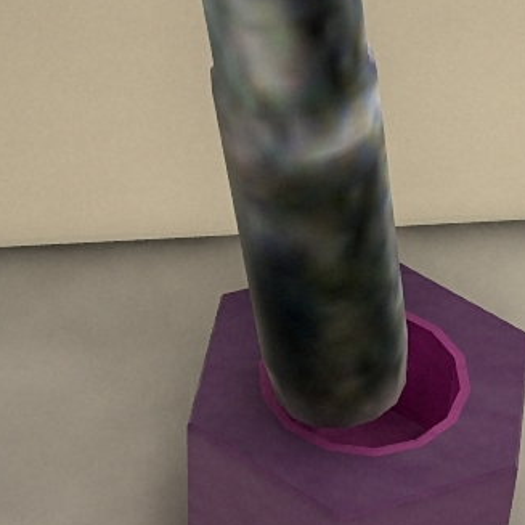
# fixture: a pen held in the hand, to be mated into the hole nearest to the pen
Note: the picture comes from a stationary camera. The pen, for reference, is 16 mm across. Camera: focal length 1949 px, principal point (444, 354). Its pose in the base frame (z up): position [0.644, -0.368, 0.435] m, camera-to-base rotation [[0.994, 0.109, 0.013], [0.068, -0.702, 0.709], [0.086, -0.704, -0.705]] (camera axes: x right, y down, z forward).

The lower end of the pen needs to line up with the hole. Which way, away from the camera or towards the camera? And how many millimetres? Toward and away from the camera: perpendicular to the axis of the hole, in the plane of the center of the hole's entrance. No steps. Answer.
3.3 mm away
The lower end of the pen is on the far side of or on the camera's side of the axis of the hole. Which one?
camera's side
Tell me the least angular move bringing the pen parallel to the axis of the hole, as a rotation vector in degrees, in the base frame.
[1, 9, 0]
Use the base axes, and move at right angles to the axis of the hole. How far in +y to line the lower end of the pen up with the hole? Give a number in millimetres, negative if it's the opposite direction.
3.4
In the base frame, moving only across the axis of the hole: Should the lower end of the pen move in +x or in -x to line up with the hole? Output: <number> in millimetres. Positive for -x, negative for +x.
-2.3
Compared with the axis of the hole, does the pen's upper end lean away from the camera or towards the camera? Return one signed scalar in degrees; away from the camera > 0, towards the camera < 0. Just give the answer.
1.3
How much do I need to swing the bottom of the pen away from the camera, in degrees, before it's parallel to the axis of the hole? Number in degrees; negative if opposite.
1.3
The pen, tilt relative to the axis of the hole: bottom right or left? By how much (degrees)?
9.0° right
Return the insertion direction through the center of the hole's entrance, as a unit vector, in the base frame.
[0.00, 0.00, -1.00]
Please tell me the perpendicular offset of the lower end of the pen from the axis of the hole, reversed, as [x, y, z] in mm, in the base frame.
[2.3, 3.4, 0.0]
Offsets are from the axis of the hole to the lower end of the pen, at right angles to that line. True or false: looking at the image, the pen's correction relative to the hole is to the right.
True
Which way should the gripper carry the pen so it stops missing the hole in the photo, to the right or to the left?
It should carry it to the right.
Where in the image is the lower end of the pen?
(341, 388)
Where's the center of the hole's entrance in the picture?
(364, 376)
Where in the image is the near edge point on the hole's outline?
(359, 447)
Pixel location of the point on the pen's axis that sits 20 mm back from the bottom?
(320, 249)
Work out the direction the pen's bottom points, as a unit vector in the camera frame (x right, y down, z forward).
[0.07, 0.72, 0.69]
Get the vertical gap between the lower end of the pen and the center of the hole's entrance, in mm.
1.2
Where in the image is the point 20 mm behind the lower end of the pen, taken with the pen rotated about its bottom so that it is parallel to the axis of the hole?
(351, 253)
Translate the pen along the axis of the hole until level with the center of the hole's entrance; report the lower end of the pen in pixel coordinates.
(340, 395)
